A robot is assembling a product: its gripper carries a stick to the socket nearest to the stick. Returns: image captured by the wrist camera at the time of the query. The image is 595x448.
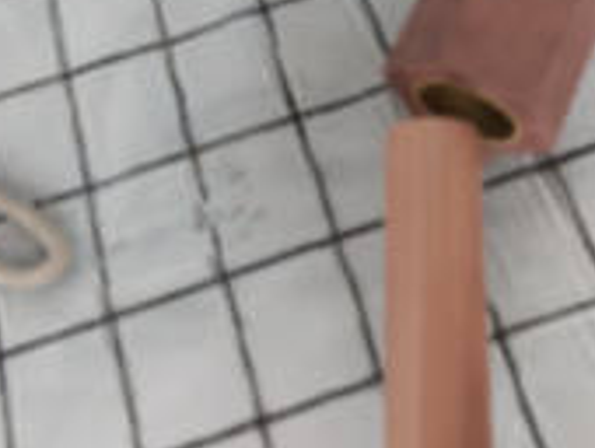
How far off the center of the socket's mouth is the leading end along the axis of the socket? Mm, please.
8.2 mm
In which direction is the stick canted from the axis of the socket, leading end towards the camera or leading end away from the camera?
Away
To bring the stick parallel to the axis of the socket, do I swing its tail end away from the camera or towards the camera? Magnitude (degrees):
4 degrees away
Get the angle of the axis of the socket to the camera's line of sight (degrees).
68
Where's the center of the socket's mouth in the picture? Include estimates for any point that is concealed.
(466, 113)
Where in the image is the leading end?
(431, 133)
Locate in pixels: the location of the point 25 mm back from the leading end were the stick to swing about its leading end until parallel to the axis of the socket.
(394, 214)
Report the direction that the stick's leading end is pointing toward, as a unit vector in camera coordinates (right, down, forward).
[-0.02, -0.95, 0.32]
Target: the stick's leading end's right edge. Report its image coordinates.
(478, 135)
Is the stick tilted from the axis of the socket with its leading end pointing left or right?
Left
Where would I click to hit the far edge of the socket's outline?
(457, 129)
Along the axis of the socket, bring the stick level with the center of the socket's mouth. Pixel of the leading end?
(443, 108)
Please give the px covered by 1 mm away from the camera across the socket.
1.4
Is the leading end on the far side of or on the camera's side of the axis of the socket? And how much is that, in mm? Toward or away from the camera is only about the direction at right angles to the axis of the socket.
Unclear from this view: probably between 1.0 mm to the camera's side and 10.0 mm to the far side. I'd look again from closer, or from another side.
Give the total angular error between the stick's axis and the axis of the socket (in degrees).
25
